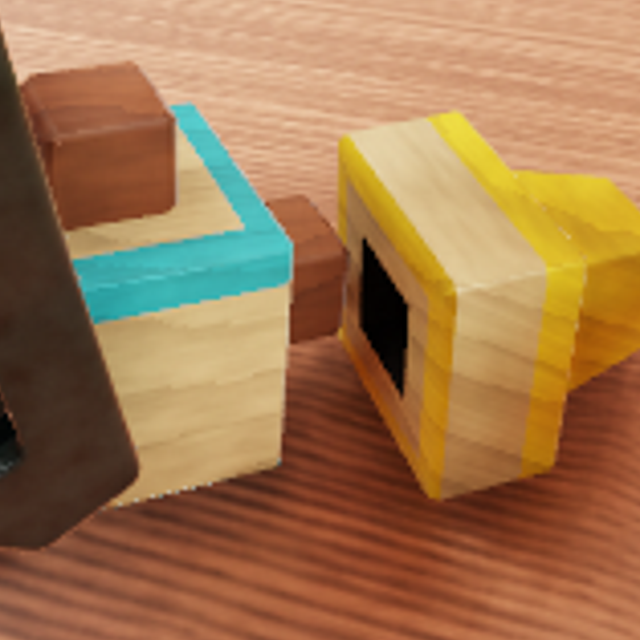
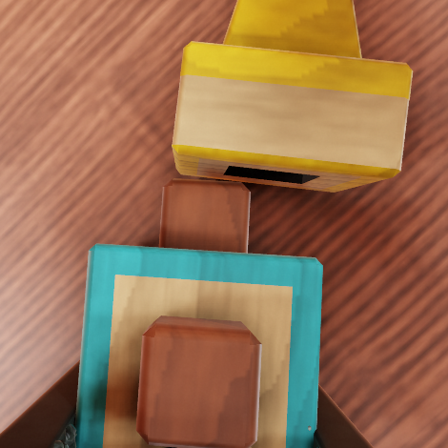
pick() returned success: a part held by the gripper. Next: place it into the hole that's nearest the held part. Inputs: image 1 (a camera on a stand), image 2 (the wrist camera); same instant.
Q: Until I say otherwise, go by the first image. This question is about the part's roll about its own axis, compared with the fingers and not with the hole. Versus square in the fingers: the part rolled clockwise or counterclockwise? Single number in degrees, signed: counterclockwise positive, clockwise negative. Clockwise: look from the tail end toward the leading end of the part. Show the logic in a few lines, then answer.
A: Across its leading end, its midline runs from (324, 308) to (332, 215)
Square in the fingers, that would run from (324, 308) to (331, 215)
So it's rolled about 1° clockwise
So: -1
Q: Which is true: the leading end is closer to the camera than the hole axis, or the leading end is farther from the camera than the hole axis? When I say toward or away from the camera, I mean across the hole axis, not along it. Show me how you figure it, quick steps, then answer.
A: The first image: leading end at (328, 263), hole at (382, 317)
The second image: leading end at (206, 185), hole at (268, 175)
Let g be the gap along the axis, d the offset away from the first image's camera, and s the offset downward in the first image
s ≈ -7.5 mm
In the first image it looks 4.7 mm out along the axis: 0.95 g + 0.3 d + 0.01 s = 4.7
In the second image it looks -9.7 mm across the axis (right is positive): -0.84 d + 0.55 s = -9.7
Solving: g = 2.9 mm, d = 6.6 mm
So: Farther
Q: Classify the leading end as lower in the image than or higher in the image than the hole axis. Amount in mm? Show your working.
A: Leading end at (328, 263), hole at (382, 317)
Gap along the axis ≈ 2.9 mm
Pushed straight in, it lands at (351, 258)
Its miss has a component of 64.5 px up in the image
Scale that way ≈ 8.58 px/mm
Offset = 64.5 / 8.58 = 7.5 mm
So: Higher, 7.5 mm
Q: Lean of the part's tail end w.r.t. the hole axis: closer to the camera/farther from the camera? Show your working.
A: If it were straight, the part would be seen about 74° from end-on
It's seen about 69° from end-on
Its tail end leans 74 - 69 = 5° closer to the camera, so its leading end points farther from the camera
So: Closer
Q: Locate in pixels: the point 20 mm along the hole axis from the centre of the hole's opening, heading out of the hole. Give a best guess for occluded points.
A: (212, 356)
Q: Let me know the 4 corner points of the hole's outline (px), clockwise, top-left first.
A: (361, 232), (409, 306), (404, 402), (358, 326)
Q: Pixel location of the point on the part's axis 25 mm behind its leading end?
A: (122, 303)
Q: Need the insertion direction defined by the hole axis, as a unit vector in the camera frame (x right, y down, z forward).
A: [0.95, -0.21, 0.23]
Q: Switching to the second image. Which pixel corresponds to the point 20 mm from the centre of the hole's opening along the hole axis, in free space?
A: (253, 296)
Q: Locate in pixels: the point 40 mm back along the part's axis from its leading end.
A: (191, 436)
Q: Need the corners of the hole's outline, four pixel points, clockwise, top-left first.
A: (228, 165), (322, 176), (302, 184), (222, 175)
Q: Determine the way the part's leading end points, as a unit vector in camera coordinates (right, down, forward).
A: [0.07, -0.99, 0.09]
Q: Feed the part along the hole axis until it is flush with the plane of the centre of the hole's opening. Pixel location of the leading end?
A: (208, 167)
